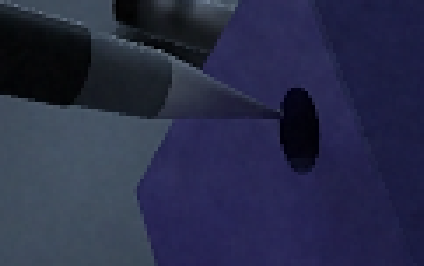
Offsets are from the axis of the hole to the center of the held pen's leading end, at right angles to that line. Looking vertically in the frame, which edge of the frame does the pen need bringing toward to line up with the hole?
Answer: The bottom edge
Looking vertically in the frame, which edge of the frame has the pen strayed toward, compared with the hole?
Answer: The top edge
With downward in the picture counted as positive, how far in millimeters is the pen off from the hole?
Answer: -1.6 mm
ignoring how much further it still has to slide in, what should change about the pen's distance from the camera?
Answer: make it closer
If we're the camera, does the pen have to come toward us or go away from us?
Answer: toward us
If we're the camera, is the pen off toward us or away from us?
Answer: away from us
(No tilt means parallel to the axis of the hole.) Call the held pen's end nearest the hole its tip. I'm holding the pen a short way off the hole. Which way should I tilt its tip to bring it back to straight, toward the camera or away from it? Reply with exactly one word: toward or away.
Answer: toward
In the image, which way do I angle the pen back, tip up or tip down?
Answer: Tip up
